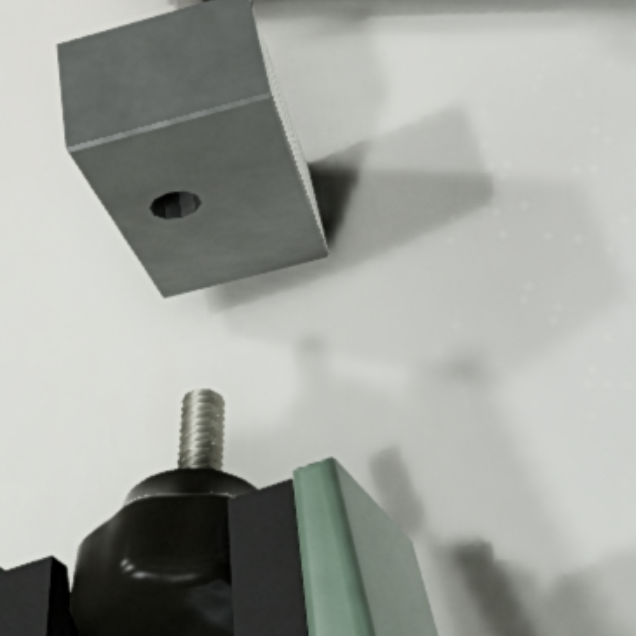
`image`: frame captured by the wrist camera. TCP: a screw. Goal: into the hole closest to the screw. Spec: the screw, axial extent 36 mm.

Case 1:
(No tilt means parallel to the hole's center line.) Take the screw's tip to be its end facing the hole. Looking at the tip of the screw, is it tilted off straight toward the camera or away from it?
Away
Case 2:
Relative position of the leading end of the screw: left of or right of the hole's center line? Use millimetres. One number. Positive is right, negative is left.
-0.3
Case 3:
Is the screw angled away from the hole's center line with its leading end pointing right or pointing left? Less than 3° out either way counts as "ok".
Right
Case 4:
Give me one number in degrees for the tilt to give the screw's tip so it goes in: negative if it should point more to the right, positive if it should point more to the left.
+9°
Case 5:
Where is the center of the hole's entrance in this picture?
[175, 205]
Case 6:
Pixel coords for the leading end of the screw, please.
[203, 403]
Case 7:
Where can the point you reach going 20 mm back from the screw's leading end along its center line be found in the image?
[196, 536]
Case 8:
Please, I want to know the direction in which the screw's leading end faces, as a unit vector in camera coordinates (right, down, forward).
[0.04, -0.56, 0.83]
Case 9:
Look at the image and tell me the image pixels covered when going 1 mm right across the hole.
6.8
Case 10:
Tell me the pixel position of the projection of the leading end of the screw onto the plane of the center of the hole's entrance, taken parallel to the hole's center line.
[173, 204]
